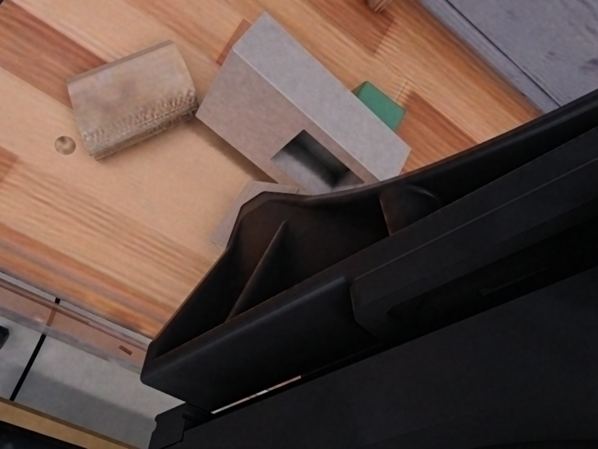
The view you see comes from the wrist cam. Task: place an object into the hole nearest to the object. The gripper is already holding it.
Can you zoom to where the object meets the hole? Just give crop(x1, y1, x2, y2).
crop(230, 60, 460, 290)
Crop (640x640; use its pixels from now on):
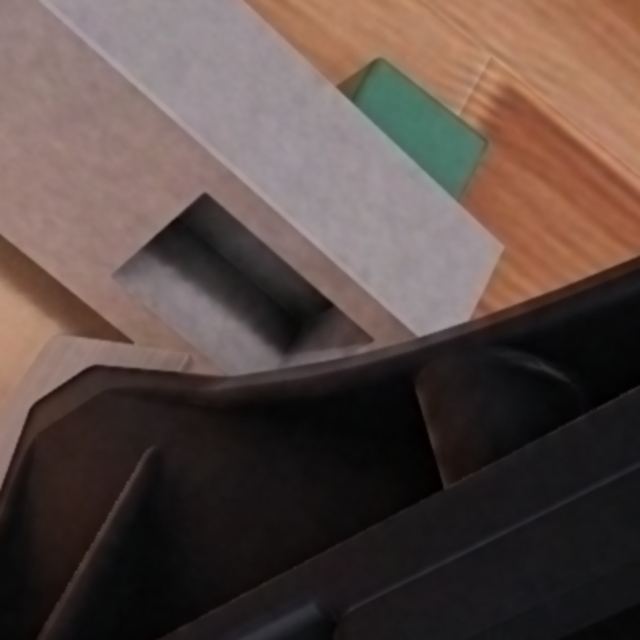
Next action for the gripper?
Swing the object's back end 9° toward the camera, pivoting on its leading end. Roll it 25° counterclockwise, as seen from its back end. Shift the object 2.0 mm away from the camera. Then slide it straight in.
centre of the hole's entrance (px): [235, 306]
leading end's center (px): [177, 405]
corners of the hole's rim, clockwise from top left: [109, 276], [205, 191], [376, 340], [259, 399]
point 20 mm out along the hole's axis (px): [174, 405]
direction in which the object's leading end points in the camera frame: [0.50, -0.82, 0.29]
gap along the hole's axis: 20.8 mm
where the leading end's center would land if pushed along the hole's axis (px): [241, 301]
